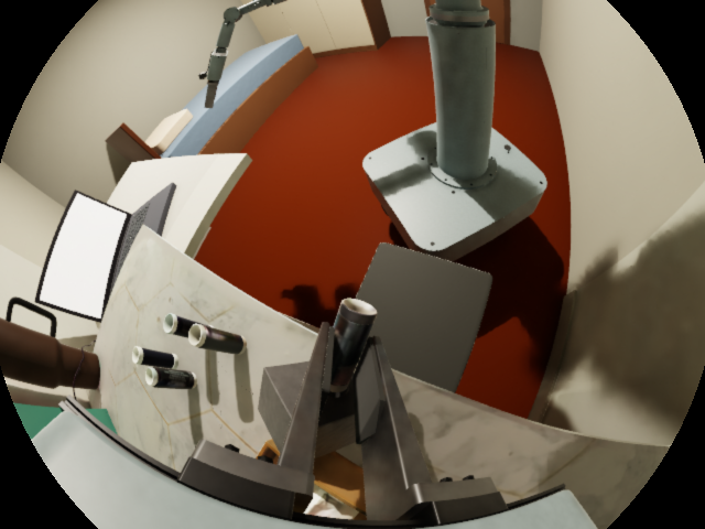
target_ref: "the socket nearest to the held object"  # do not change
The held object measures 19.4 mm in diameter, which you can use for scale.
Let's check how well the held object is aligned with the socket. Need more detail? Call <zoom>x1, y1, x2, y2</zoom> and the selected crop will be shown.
<zoom>250, 290, 380, 420</zoom>
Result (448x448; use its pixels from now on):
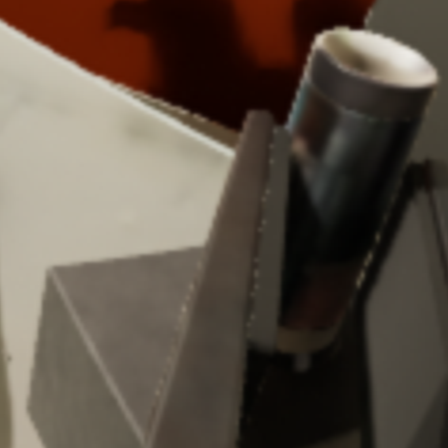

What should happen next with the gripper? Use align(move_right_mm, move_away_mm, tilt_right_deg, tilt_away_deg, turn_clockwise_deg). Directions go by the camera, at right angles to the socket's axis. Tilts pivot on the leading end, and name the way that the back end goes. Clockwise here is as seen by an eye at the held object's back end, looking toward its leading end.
align(-0.4, 0.3, 0, -3, 0)

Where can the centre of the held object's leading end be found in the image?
[282, 316]

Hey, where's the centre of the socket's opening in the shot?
[278, 321]

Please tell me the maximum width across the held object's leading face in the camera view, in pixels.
112 px

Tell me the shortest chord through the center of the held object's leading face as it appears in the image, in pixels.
67 px

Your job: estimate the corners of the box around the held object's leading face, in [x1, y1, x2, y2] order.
[228, 281, 336, 354]

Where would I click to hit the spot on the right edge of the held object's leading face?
[335, 335]

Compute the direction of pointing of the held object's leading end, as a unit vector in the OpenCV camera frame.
[-0.31, 0.93, 0.21]

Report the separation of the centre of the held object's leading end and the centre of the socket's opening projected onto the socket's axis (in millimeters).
1.9 mm

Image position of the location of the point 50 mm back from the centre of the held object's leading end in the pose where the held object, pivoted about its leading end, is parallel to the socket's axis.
[374, 74]

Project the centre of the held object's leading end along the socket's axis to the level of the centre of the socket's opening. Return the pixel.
[279, 323]
